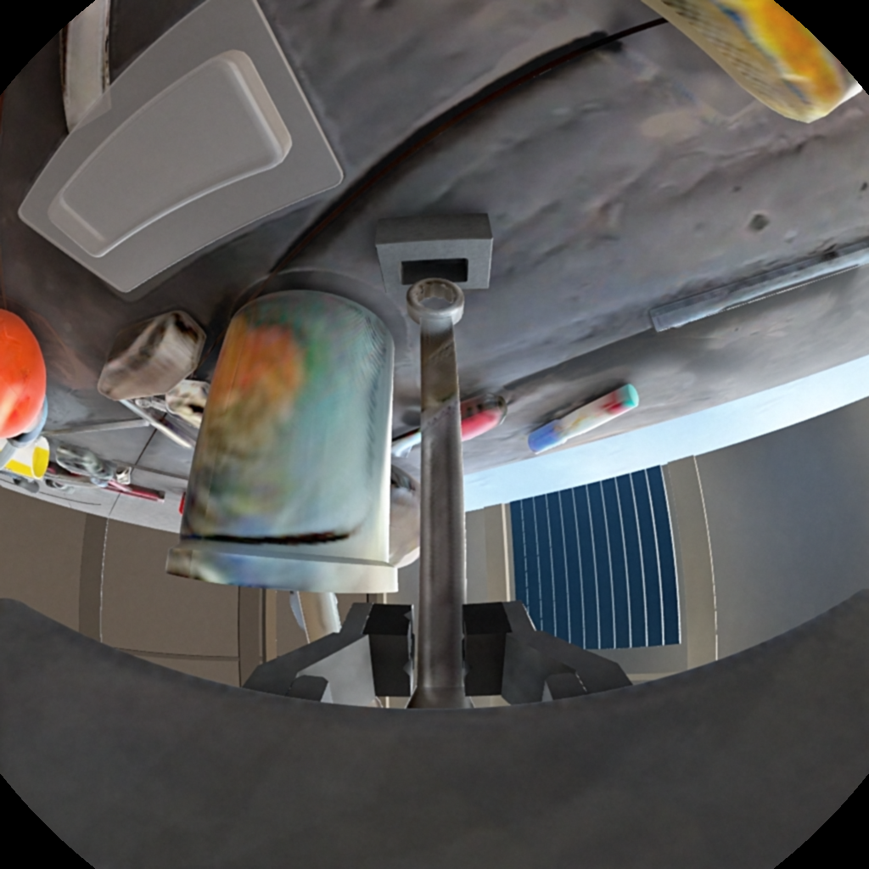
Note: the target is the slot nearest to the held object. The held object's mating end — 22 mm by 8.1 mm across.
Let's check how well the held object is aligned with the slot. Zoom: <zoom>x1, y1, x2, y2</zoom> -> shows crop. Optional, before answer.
<zoom>290, 180, 580, 470</zoom>
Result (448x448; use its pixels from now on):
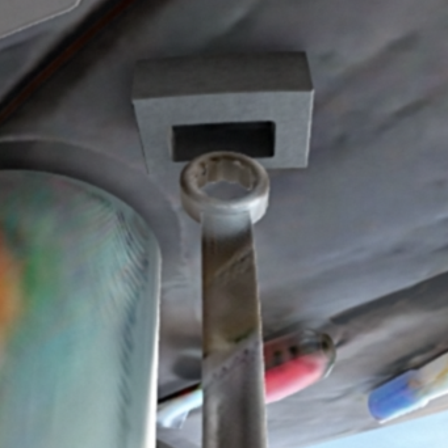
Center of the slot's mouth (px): (221, 141)
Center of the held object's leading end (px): (222, 161)
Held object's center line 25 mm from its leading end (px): (223, 229)
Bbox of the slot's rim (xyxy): [164, 120, 276, 162]
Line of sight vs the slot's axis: 43°
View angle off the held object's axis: 40°
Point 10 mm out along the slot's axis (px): (222, 168)
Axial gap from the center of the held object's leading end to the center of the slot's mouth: 0.17 cm
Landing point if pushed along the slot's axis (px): (222, 157)
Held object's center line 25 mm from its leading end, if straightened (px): (224, 236)
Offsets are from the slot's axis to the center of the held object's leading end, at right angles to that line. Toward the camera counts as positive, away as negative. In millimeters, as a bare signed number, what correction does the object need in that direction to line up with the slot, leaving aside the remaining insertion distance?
5.9
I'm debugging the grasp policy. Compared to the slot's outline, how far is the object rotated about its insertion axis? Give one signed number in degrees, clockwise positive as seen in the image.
3°
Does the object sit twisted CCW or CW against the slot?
It sits twisted 3° CW.
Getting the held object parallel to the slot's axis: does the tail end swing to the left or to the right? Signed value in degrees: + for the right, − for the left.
+1
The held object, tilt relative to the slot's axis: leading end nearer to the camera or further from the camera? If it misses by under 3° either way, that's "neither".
Further
